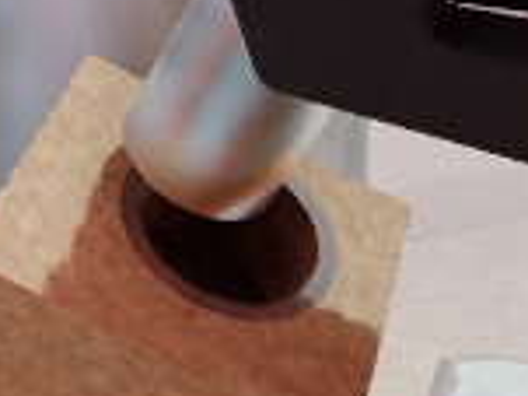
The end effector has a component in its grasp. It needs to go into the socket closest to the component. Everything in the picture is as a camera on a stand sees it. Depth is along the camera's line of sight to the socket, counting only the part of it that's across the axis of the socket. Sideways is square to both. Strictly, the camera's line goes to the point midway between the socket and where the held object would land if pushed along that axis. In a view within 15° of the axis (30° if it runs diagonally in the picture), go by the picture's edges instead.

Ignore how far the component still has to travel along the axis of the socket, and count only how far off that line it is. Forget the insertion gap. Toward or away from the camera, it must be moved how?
Toward the camera
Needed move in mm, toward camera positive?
3.3 mm
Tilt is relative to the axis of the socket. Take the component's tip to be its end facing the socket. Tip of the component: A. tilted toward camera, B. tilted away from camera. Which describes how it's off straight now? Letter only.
A
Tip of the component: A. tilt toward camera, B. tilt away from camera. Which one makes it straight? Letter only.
B
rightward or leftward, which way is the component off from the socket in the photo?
leftward
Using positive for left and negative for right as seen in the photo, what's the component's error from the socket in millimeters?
+5.8 mm
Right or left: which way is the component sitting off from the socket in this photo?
left
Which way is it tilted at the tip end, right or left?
left
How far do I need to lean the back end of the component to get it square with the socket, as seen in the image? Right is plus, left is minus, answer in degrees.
-5°
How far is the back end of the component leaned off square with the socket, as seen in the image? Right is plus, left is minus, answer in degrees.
5°
